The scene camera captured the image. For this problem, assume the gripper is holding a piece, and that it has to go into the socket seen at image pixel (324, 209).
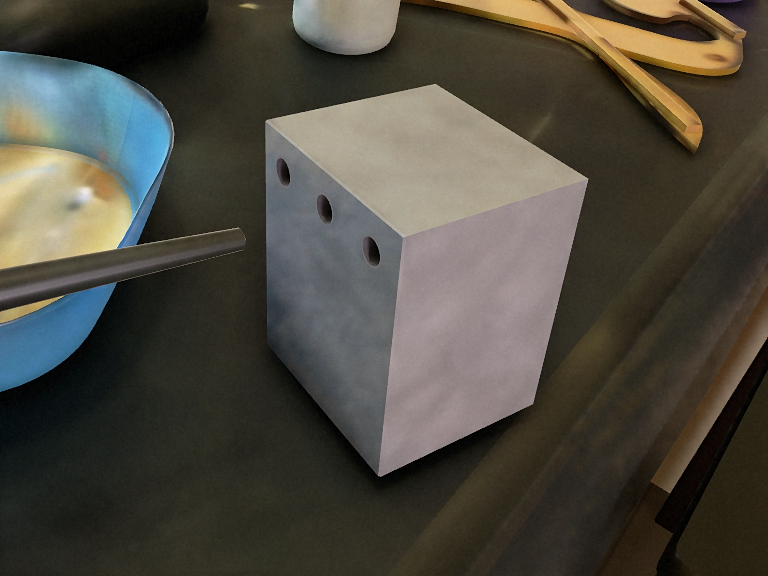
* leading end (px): (245,238)
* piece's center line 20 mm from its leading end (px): (134,261)
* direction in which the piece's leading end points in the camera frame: [0.81, -0.22, 0.55]
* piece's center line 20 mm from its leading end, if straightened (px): (134,269)
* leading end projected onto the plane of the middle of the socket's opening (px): (344,209)

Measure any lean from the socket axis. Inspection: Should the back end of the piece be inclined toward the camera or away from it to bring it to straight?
The back end should be inclined 3° away from the camera.

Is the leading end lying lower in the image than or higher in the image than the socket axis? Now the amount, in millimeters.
1.1 mm lower

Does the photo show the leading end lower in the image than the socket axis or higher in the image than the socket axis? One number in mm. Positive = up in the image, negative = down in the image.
-1.1

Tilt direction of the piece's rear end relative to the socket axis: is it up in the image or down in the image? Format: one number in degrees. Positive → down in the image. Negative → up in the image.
-4

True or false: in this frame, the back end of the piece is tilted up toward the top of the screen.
True

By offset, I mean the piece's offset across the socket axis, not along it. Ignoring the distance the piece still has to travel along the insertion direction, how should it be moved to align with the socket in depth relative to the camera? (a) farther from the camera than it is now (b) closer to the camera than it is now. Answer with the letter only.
a

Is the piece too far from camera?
No
